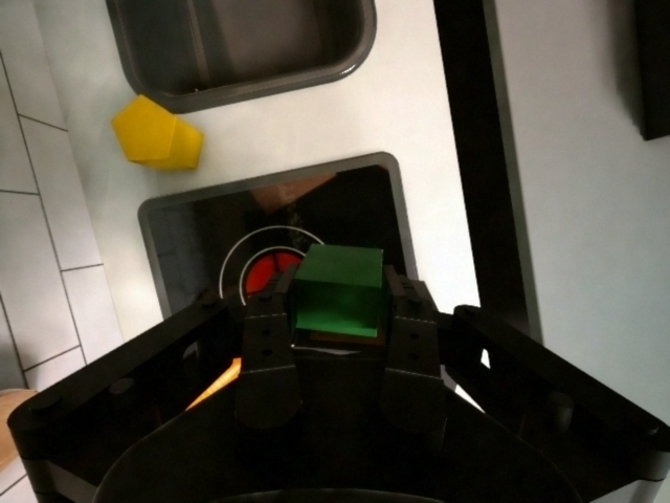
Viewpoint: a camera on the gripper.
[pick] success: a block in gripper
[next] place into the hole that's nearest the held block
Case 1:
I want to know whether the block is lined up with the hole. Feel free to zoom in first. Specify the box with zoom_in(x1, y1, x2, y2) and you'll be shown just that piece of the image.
zoom_in(220, 160, 470, 410)
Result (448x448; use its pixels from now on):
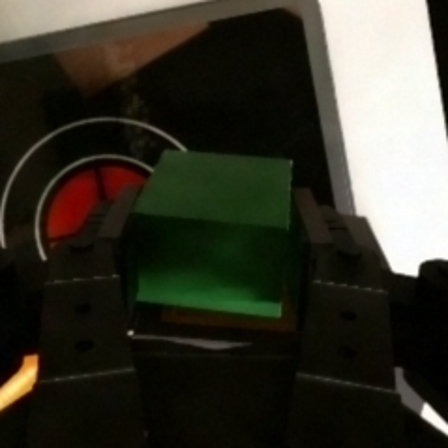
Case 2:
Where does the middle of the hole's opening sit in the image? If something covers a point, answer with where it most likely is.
[246, 275]
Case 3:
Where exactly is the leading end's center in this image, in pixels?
[215, 265]
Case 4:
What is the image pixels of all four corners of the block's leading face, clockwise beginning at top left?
[165, 224], [284, 236], [280, 318], [133, 300]
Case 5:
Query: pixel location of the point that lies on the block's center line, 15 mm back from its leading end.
[217, 219]
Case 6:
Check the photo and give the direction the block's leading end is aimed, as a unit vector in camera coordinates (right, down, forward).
[-0.02, 0.91, 0.42]
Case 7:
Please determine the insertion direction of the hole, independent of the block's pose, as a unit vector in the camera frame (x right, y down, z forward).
[-0.07, 0.92, 0.39]
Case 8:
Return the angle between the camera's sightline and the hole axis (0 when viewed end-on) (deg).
56 deg
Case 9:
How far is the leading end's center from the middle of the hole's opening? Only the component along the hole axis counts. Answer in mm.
4.9 mm
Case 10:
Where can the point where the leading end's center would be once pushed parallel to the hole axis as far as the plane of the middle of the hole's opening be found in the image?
[214, 280]
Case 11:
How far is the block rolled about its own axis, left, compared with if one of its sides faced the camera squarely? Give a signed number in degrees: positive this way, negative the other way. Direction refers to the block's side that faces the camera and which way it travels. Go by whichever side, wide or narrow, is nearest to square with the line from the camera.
7
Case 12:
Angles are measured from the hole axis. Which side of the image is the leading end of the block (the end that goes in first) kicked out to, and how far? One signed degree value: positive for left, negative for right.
-3°
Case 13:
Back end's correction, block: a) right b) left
a
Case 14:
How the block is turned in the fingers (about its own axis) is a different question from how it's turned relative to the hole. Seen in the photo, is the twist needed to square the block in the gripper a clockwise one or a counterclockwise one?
It's a counterclockwise twist.
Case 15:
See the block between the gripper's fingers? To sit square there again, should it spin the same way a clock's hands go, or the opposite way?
It should spin the opposite way to a clock's hands, by 8°.
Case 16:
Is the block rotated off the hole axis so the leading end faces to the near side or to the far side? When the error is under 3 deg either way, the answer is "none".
none
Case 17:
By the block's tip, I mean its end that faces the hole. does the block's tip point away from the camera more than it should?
yes
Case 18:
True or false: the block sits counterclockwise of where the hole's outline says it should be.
False.
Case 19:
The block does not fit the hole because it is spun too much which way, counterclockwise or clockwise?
clockwise
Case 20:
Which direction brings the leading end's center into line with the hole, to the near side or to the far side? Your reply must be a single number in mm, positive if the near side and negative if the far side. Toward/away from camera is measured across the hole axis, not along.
-4.2
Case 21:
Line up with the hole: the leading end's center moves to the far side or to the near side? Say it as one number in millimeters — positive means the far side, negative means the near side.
4.2
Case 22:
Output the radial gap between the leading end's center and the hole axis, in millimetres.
10.1 mm
